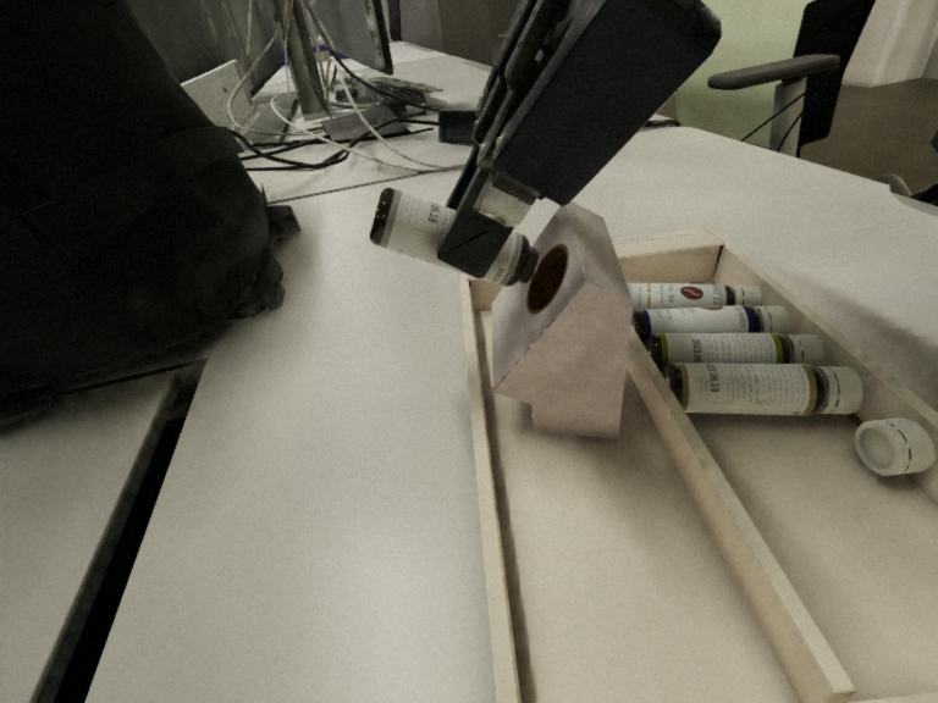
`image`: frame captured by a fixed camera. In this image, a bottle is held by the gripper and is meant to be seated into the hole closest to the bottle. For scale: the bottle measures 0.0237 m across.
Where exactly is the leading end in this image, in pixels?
(530,266)
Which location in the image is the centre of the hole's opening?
(546,279)
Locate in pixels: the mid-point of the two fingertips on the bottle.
(458,249)
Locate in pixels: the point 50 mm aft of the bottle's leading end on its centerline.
(421,229)
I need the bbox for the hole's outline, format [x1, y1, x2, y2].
[528, 247, 566, 310]
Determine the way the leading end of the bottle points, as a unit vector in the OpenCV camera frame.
[0.93, 0.25, 0.25]
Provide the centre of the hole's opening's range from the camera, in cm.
20.5 cm
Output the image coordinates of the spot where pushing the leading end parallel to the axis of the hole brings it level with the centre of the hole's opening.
(543,272)
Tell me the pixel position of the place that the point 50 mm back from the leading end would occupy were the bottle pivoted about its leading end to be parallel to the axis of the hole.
(425,219)
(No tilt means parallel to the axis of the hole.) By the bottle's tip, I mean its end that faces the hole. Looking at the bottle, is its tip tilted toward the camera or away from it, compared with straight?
toward
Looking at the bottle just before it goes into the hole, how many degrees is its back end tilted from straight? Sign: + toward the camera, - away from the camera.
-2°
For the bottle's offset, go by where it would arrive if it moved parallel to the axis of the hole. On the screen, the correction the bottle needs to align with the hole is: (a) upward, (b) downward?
(b) downward
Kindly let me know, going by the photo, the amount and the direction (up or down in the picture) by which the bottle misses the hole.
Up, 2 mm
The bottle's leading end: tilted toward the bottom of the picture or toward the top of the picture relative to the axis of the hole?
Up
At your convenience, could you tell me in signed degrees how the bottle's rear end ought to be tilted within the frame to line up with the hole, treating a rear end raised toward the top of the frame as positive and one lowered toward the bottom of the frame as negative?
+5°
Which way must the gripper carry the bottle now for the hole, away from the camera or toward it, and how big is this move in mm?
Toward the camera, 6 mm.
